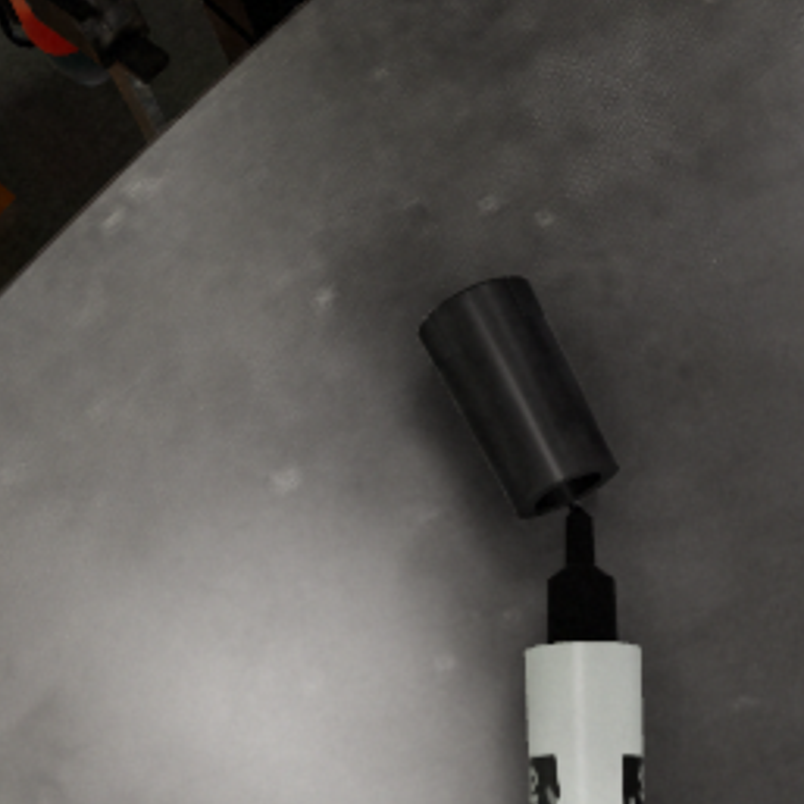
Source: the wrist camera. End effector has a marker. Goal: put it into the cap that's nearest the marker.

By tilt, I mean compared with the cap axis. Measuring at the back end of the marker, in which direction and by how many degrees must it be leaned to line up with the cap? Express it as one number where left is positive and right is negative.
-24°
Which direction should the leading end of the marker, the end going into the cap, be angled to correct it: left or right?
left
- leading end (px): [578, 504]
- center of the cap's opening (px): [568, 491]
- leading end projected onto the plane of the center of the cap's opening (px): [569, 486]
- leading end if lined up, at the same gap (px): [576, 508]
